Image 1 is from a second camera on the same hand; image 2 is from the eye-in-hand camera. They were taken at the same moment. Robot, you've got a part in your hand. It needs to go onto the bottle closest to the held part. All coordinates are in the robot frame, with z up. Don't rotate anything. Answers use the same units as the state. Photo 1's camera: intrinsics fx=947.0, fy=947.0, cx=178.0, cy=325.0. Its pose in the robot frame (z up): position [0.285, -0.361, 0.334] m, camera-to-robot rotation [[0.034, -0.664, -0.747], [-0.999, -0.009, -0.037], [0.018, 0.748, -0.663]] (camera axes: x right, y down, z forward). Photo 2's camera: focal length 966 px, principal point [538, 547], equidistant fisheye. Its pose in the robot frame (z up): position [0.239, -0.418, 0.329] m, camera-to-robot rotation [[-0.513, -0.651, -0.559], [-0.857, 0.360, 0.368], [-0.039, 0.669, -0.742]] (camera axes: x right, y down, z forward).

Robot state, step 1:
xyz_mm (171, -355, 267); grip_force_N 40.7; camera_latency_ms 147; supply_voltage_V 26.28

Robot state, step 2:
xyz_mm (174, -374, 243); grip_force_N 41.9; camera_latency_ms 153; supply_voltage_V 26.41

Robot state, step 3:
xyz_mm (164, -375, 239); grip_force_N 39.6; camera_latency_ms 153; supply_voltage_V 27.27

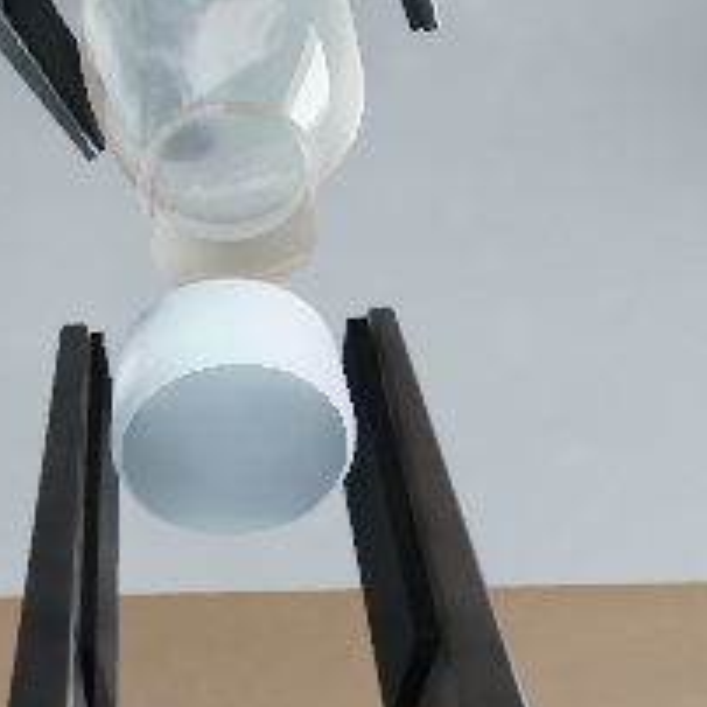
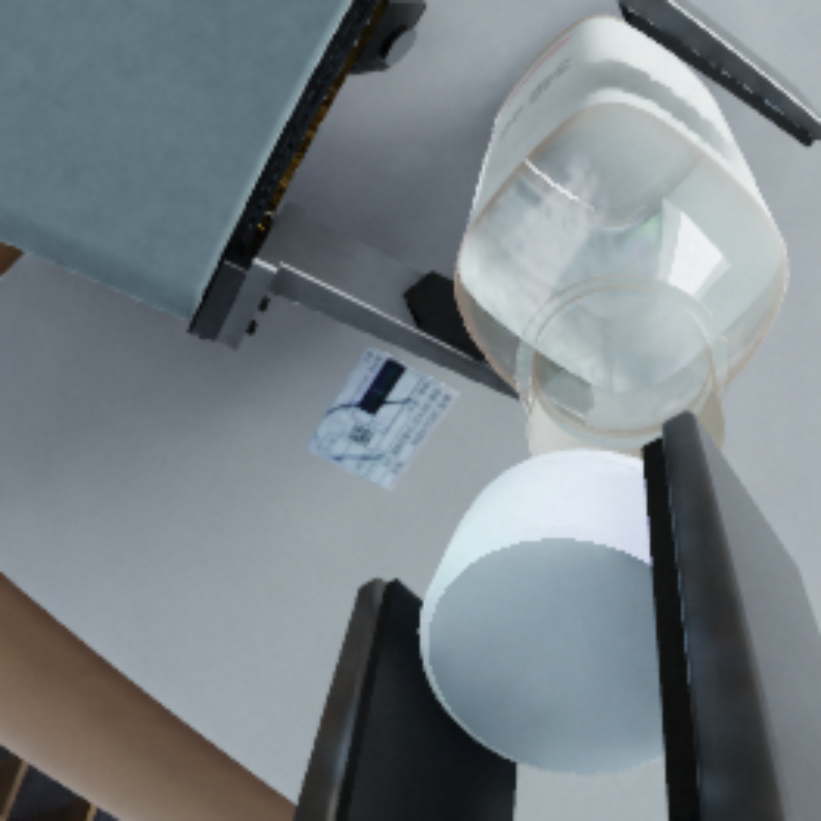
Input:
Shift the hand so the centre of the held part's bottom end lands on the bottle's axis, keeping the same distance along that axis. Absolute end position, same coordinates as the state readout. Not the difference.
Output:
(158, -379, 239)
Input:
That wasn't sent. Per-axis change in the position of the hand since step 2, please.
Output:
(-10, -1, -4)
